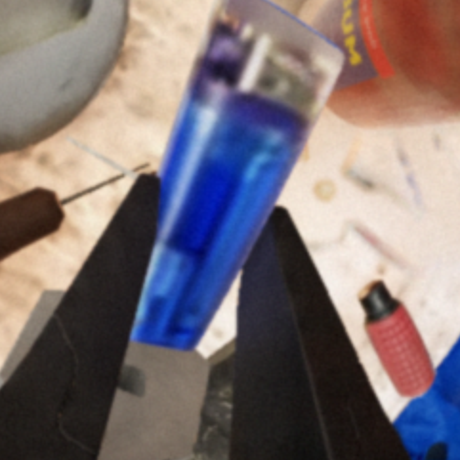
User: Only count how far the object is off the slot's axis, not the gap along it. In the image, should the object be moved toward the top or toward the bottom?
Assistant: Top
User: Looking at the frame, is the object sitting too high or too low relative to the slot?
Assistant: Too low
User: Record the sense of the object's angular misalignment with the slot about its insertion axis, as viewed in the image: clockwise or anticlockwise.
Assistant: anticlockwise
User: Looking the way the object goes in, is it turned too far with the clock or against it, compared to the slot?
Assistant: Against it
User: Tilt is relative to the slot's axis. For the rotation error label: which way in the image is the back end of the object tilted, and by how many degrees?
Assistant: Left, 5.7°
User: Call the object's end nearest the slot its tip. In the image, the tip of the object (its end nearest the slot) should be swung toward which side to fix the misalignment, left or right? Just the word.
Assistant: left
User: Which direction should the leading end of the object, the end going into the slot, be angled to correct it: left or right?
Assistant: left
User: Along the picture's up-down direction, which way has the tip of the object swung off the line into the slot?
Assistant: Downward
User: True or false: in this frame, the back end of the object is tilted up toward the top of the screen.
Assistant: True
